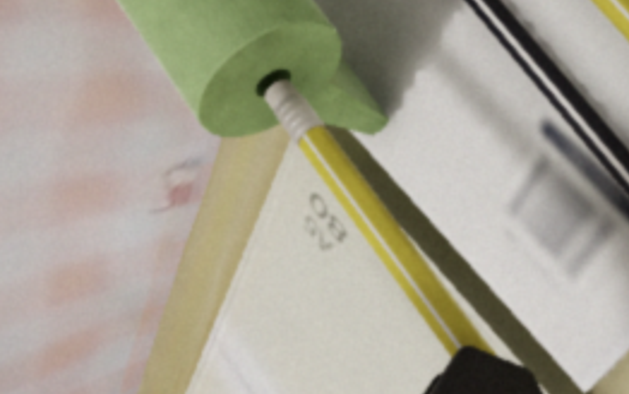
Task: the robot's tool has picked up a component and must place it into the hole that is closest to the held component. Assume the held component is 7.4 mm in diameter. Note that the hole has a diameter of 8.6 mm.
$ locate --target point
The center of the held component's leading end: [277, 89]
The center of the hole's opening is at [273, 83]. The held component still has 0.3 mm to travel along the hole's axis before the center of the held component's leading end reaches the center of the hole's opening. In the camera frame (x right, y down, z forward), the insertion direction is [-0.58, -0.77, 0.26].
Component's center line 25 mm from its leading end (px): [337, 170]
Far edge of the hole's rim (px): [279, 91]
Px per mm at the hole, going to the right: 4.7
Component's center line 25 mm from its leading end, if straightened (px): [339, 176]
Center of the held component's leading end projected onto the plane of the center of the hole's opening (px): [276, 88]
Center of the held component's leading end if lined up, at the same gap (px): [274, 84]

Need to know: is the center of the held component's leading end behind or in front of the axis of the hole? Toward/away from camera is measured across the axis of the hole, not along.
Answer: Behind

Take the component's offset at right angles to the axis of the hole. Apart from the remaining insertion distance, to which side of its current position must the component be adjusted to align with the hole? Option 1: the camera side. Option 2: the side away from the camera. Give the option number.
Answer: 1

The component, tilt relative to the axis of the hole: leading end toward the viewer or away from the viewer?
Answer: Away

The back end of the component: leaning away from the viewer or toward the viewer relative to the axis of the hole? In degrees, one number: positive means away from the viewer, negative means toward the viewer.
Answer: -6.2
